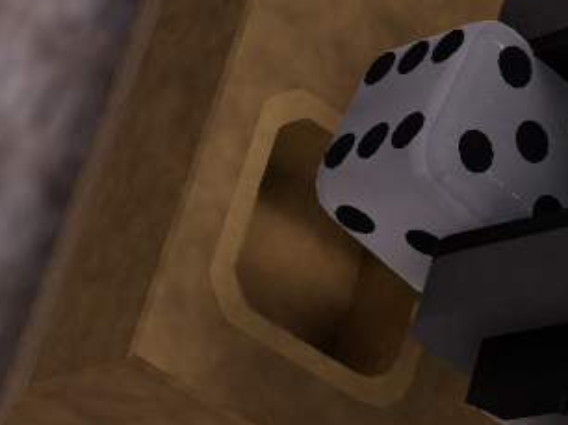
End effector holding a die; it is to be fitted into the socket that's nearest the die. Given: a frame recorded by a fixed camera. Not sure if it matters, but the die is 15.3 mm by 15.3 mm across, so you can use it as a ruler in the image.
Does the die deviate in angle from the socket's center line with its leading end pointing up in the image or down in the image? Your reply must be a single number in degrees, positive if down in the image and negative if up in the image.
-1
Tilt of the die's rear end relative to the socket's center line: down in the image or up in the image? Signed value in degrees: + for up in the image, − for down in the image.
-1
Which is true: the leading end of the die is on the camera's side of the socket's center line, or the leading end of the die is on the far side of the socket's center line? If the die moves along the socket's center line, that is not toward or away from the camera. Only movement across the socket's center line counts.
camera's side
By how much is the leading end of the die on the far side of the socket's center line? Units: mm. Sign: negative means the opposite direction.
-4.0
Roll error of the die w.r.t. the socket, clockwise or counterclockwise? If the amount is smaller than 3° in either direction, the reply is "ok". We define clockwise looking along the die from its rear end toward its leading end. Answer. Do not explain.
clockwise
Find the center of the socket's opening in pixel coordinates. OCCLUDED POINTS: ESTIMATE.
(337, 248)
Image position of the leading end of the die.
(398, 179)
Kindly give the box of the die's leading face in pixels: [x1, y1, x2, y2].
[293, 47, 496, 312]
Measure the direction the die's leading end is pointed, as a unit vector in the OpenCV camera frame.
[-0.65, 0.17, 0.74]
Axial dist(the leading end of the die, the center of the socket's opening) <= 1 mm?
no
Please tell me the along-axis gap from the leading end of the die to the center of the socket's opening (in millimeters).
13.7
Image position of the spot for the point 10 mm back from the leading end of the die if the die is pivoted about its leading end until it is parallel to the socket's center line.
(485, 152)
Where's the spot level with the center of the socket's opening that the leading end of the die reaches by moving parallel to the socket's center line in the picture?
(286, 214)
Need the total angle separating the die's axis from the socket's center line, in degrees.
2
